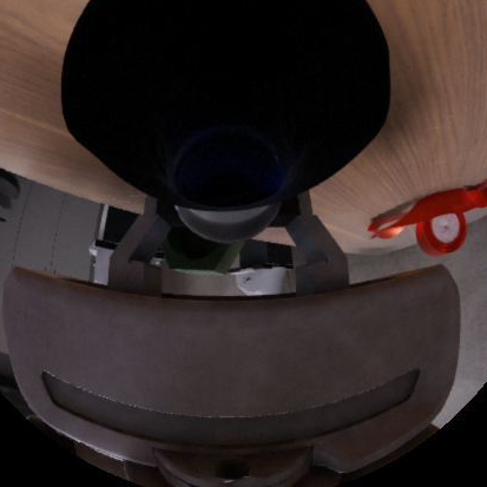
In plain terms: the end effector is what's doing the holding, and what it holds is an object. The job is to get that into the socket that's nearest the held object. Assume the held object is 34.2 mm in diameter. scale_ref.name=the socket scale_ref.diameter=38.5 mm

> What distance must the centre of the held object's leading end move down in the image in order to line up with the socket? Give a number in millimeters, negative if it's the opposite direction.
5.1
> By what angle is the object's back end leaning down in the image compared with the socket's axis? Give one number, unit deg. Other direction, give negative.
13
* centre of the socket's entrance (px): [193, 230]
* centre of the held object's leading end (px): [228, 210]
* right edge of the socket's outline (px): [222, 230]
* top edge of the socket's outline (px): [195, 203]
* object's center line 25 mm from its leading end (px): [228, 202]
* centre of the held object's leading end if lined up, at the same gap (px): [181, 220]
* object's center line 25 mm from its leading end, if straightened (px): [218, 190]
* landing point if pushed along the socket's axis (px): [233, 222]
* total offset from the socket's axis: 27.3 mm
